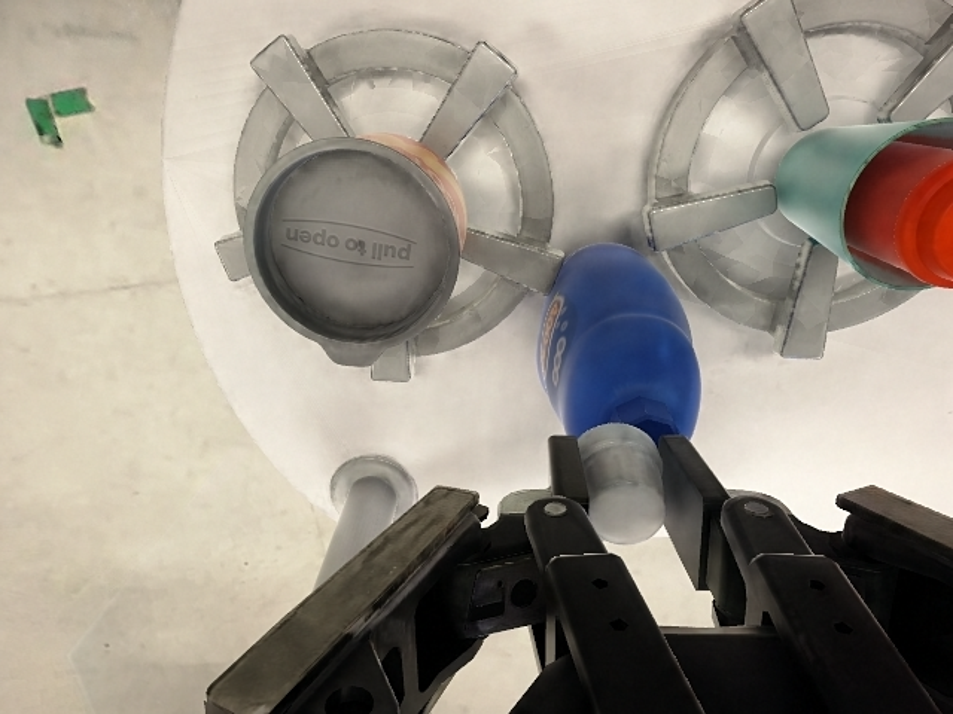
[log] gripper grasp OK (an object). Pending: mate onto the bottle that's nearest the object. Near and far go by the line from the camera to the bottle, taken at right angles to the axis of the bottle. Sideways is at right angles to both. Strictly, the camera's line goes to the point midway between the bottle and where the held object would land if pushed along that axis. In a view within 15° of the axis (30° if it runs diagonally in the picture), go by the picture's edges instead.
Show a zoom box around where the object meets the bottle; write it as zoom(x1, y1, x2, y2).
zoom(470, 340, 730, 600)
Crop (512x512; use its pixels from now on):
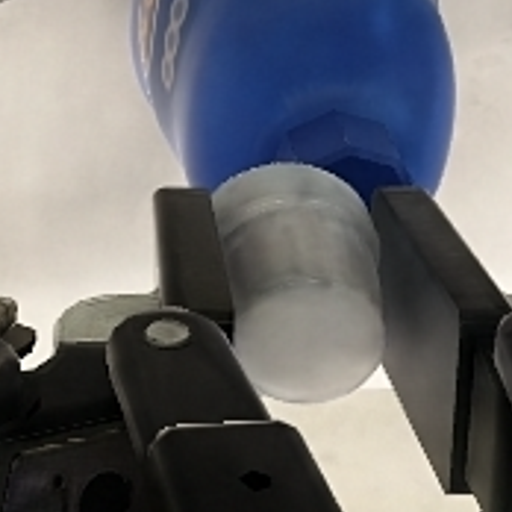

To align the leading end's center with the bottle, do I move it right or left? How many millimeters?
right, 10.4 mm

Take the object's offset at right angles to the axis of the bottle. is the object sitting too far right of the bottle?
no

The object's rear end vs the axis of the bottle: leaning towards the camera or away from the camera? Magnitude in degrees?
0°
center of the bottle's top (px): [350, 207]
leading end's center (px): [281, 240]
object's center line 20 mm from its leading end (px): [305, 327]
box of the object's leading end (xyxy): [191, 161, 372, 315]
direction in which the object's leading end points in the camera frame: [0.05, -0.38, 0.92]
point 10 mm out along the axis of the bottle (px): [365, 245]
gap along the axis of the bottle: 5.0 mm
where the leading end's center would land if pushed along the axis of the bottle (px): [275, 221]
